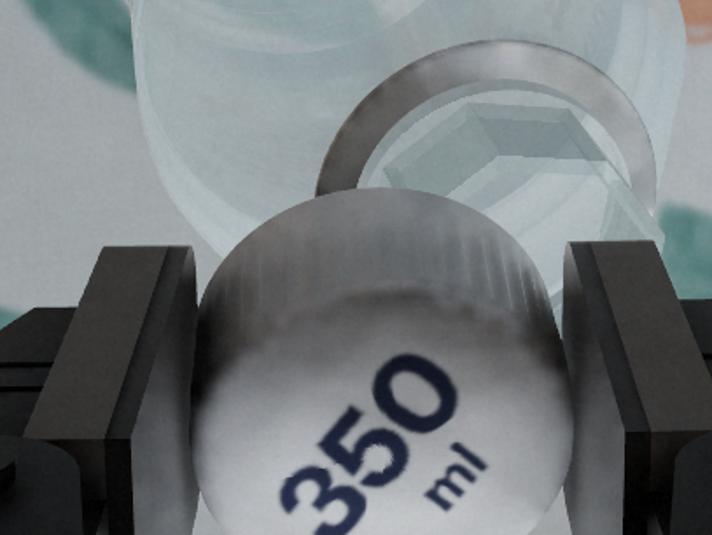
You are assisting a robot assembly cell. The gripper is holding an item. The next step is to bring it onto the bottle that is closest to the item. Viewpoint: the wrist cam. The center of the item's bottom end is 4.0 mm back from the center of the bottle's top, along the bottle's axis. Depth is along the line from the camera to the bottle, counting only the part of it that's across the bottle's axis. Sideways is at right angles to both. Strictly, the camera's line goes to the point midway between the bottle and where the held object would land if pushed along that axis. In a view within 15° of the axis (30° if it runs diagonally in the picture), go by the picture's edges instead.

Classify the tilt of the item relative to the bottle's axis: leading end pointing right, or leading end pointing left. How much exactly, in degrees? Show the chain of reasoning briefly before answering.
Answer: Leading end at (374, 341)
10 mm back along its center line: (382, 416)
If it were straight, that would be at (398, 406)
The difference has a component of 18.9 px left
At about 12.98 px/mm, that's 18.9 / 12.98 = 1.5 mm
Its tail end leans asin(1.5 / 10) = 9° that way, so its leading end points right
So: Right, 9°
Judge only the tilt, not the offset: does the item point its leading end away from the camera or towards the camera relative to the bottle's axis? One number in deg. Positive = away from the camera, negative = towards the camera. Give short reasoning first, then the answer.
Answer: Leading end at (374, 341)
10 mm back along its center line: (382, 416)
If it were straight, that would be at (398, 406)
The difference has a component of 2.5 px away from the camera
At about 10.86 px/mm, that's 2.5 / 10.86 = 0.2 mm
Its tail end leans asin(0.2 / 10) = 1° that way, so its leading end points towards the camera
So: -1
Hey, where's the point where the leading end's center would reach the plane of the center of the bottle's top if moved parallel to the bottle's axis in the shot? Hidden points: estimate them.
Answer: (365, 317)
